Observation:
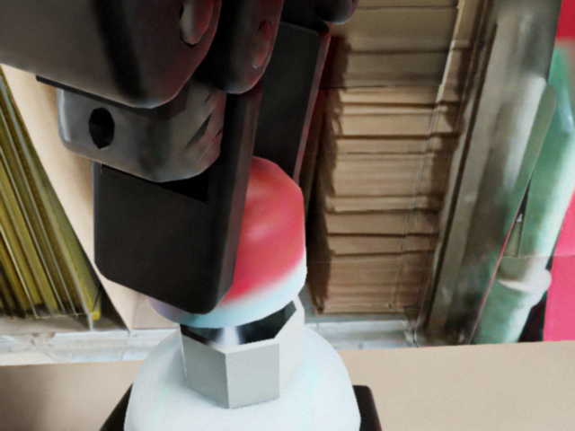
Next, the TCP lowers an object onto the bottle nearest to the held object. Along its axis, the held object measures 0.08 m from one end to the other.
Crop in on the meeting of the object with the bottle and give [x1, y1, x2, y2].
[110, 160, 360, 410]
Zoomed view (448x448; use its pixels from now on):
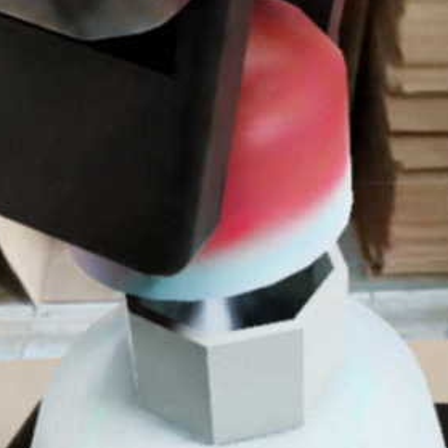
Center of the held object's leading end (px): (210, 208)
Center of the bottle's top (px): (230, 257)
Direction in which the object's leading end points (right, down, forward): [0.04, 0.88, 0.47]
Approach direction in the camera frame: [-0.01, 0.83, 0.56]
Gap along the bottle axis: 6 mm
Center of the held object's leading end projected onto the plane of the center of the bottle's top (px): (213, 253)
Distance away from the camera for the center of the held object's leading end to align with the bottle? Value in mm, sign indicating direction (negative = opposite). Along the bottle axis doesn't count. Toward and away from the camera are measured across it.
-1
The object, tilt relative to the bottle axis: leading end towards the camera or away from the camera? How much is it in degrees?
6 deg towards
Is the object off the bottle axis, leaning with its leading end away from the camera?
No
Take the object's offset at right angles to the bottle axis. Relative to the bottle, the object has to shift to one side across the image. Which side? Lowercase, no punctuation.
right
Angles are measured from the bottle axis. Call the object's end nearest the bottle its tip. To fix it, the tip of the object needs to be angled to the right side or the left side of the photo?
It needs to be angled to the left side.
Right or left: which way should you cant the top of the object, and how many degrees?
Right, 2 degrees
